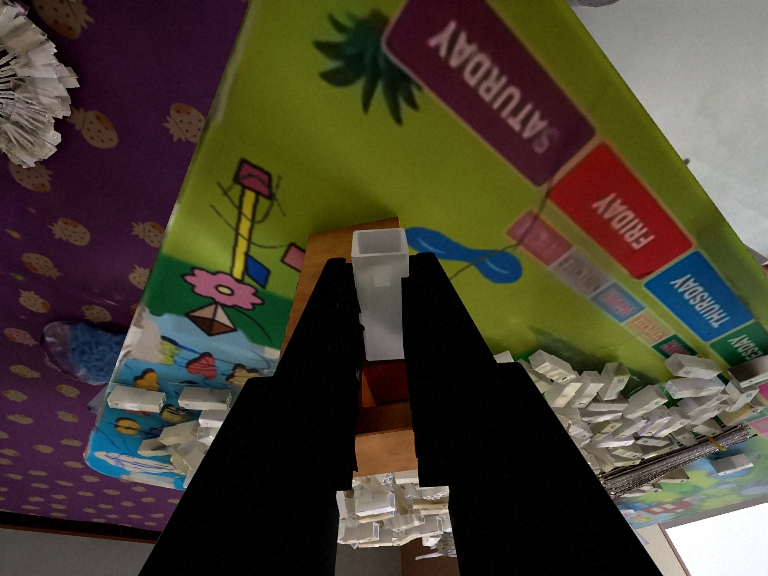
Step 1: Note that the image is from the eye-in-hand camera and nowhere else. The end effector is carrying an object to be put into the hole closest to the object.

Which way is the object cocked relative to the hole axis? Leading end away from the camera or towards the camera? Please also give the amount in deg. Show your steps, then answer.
Leading end at (386, 344)
20 mm back along its center line: (381, 269)
If it were straight, that would be at (365, 275)
The difference has a component of 1.8 px away from the camera
At about 3.21 px/mm, that's 1.8 / 3.21 = 0.6 mm
Its tail end leans asin(0.6 / 20) = 2° that way, so its leading end points towards the camera
Answer: 2 degrees towards
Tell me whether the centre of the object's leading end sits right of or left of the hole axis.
right
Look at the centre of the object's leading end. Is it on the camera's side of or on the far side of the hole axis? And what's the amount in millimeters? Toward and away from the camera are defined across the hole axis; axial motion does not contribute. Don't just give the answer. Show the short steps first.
Leading end at (386, 344), hole at (384, 383)
Gap along the axis ≈ 6.1 mm
Pushed straight in, it lands at (391, 361)
Its miss has a component of 18.9 px away from the camera
Scale that way ≈ 3.62 px/mm
Offset = 18.9 / 3.62 = 5.2 mm
Answer: 5.2 mm to the far side
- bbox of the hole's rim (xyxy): [361, 361, 409, 407]
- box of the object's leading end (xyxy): [366, 329, 407, 361]
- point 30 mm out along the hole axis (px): (349, 280)
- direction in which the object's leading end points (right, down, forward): [0.05, 0.80, 0.60]
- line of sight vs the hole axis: 35 degrees
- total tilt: 9 degrees
